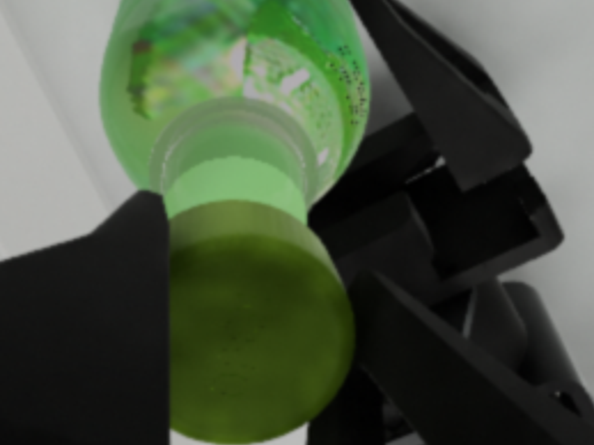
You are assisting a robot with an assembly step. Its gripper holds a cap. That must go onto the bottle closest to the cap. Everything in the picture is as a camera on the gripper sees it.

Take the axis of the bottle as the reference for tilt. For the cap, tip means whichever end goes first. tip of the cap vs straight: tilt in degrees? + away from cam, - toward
+13°

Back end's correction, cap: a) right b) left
b

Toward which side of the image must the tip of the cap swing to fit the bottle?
Right

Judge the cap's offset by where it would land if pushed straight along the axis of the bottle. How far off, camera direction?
7 mm too close to the camera.

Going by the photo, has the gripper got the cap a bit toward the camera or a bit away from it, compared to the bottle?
A bit toward the camera, 7 mm.

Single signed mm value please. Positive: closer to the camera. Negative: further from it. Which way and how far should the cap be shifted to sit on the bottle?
-7
